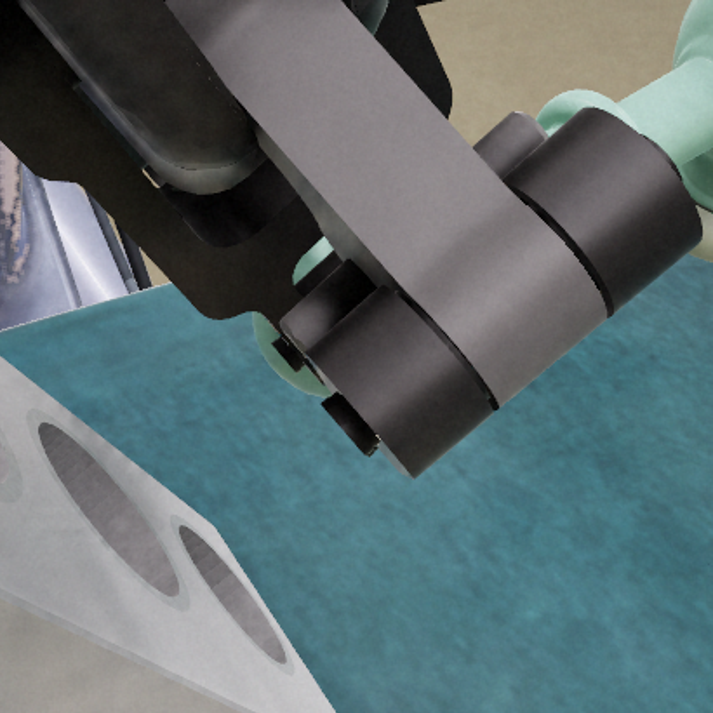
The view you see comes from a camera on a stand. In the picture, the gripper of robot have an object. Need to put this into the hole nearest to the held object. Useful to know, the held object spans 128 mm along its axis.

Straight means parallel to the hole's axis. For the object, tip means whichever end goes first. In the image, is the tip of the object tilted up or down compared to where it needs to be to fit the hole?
up
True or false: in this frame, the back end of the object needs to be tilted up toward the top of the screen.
True
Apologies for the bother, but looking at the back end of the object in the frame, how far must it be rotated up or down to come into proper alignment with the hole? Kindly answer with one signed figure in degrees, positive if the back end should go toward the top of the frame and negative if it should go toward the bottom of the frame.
+9°
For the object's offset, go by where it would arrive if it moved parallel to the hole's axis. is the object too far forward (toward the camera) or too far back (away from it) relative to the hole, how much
too far back, 12.8 mm
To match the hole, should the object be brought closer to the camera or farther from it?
Closer
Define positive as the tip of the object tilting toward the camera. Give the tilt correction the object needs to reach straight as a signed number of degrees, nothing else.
-18
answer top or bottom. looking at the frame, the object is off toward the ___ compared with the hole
top
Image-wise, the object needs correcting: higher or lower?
Lower
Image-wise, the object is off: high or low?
High
